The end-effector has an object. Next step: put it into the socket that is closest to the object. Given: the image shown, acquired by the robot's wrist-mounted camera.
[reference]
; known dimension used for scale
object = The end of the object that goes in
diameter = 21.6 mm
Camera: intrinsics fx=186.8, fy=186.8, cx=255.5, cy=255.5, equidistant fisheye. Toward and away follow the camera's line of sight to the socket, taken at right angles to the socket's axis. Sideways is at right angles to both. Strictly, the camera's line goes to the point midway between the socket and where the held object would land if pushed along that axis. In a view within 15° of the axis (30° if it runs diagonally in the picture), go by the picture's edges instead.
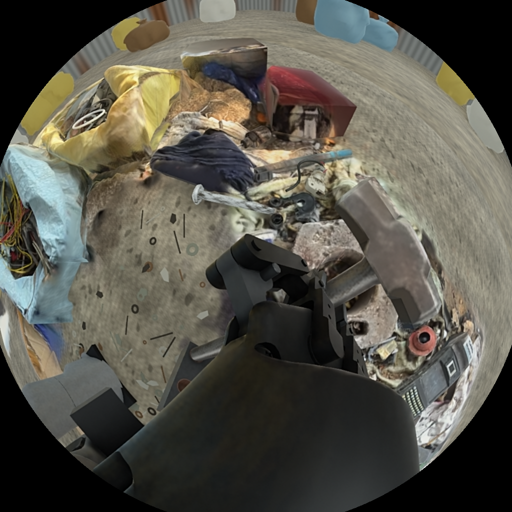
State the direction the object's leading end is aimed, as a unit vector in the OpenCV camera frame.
[-0.69, 0.54, 0.48]
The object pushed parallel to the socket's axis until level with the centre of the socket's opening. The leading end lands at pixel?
[195, 355]
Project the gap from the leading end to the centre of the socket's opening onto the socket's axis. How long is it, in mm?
Can't tell exactly from this far: roughly 0 to 30 mm. A closer look would help.
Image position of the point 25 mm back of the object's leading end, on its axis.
[204, 351]
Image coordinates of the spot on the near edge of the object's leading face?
[192, 358]
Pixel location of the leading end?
[196, 354]
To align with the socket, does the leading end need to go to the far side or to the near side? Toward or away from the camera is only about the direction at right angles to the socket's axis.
far side
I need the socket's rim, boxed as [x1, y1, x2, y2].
[190, 348, 203, 361]
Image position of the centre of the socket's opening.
[197, 355]
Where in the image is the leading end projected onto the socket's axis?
[198, 353]
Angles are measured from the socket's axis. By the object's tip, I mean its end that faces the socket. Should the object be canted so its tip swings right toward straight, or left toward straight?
Right
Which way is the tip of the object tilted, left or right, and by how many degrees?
Left, 11 degrees
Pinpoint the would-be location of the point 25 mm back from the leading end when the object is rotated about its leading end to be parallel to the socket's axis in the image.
[203, 348]
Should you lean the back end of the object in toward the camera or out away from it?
away
